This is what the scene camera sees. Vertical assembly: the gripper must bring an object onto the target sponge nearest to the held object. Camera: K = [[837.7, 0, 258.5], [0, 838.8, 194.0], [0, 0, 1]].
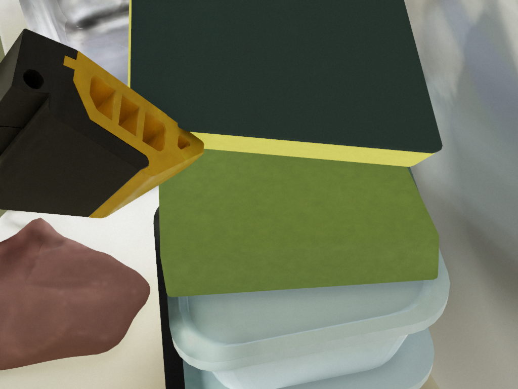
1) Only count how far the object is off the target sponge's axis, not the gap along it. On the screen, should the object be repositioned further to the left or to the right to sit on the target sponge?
It should be repositioned further to the right.
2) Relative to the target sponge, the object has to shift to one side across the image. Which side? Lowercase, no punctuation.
right
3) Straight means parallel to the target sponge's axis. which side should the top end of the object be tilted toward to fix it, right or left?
left
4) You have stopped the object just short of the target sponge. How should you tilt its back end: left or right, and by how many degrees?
Left, 7°
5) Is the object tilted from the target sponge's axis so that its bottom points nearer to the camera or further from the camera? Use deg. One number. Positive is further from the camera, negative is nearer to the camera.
12
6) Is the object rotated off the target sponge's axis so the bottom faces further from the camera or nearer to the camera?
further
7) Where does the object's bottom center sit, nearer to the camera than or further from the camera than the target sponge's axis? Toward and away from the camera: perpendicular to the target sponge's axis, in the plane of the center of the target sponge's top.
further
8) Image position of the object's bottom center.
(265, 77)
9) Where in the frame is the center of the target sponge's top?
(285, 183)
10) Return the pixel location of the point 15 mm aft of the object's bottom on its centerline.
(268, 51)
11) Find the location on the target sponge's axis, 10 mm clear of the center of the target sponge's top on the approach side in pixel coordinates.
(284, 166)
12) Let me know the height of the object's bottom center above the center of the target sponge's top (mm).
48.6
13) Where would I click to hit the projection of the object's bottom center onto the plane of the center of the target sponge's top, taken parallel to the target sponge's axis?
(270, 168)
